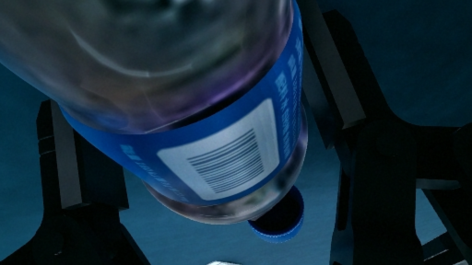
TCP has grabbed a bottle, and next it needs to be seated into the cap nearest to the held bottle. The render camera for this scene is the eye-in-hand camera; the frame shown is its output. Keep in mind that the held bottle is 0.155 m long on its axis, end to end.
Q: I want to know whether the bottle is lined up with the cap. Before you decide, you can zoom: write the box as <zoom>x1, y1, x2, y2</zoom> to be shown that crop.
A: <zoom>150, 25, 390, 265</zoom>
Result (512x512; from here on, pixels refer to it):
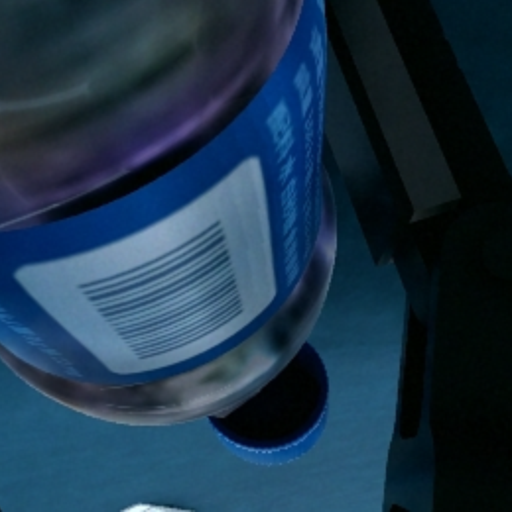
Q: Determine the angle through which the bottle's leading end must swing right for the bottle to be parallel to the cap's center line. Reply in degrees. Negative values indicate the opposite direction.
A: -1
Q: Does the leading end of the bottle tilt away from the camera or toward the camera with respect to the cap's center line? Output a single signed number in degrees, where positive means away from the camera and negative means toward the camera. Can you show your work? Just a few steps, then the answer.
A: Leading end at x=211, y=362
50 mm back along its center line: x=160, y=257
If it were straight, that would be at x=165, y=250
The difference has a component of 5.2 px toward the camera
At about 5.08 px/mm, that's 5.2 / 5.08 = 1.0 mm
Its rear end leans asin(1.0 / 50) = 1° that way, so its leading end points away from the camera
=> 1
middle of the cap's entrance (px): x=262, y=384
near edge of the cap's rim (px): x=282, y=437
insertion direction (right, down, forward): [0.18, 0.52, 0.83]
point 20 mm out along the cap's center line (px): x=254, y=352
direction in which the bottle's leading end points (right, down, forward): [0.20, 0.50, 0.84]
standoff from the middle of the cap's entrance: 16.8 mm
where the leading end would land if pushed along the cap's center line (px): x=222, y=388
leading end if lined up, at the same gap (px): x=255, y=357
